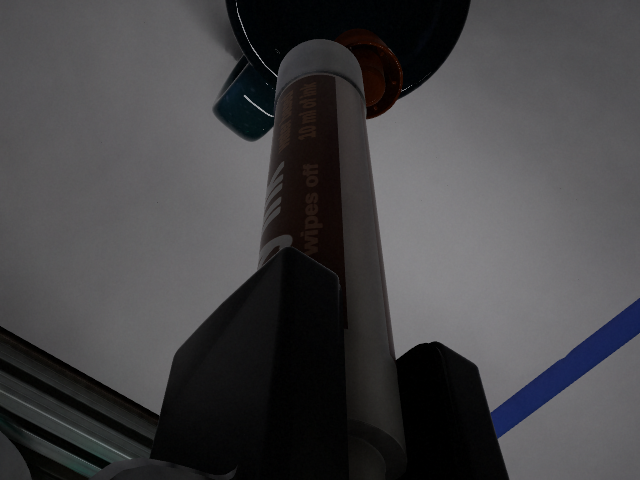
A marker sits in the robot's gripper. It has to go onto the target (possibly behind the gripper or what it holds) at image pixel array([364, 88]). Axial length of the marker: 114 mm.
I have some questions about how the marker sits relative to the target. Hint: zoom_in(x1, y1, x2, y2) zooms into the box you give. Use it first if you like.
zoom_in(190, 0, 420, 230)
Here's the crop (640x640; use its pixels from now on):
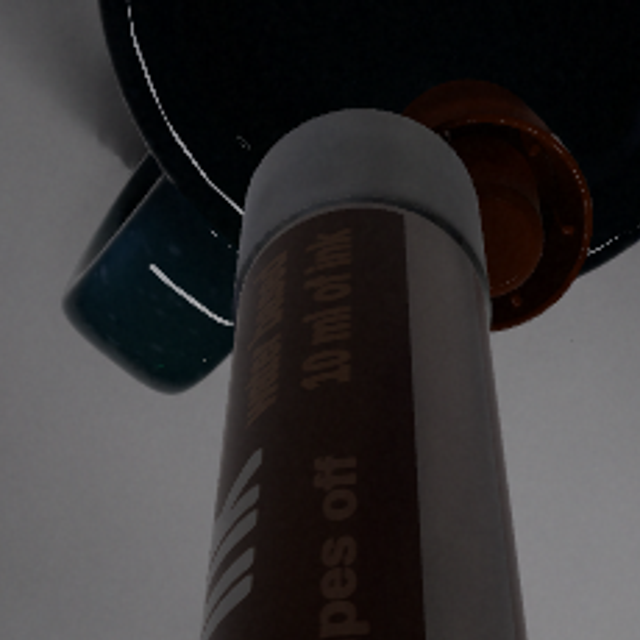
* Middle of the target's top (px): (486, 245)
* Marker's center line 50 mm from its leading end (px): (363, 606)
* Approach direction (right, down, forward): [0.00, -0.48, 0.88]
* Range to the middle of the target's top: 14.5 cm
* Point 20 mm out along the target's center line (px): (504, 324)
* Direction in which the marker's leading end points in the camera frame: [0.00, -0.61, 0.79]
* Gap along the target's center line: 3.3 mm
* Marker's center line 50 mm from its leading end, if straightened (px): (361, 472)
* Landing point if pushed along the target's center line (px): (361, 211)
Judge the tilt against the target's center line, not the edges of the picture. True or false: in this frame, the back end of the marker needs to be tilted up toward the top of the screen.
True
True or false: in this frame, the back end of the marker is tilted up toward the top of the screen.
False
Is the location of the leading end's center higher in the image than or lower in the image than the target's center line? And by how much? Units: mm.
Higher, 2.7 mm
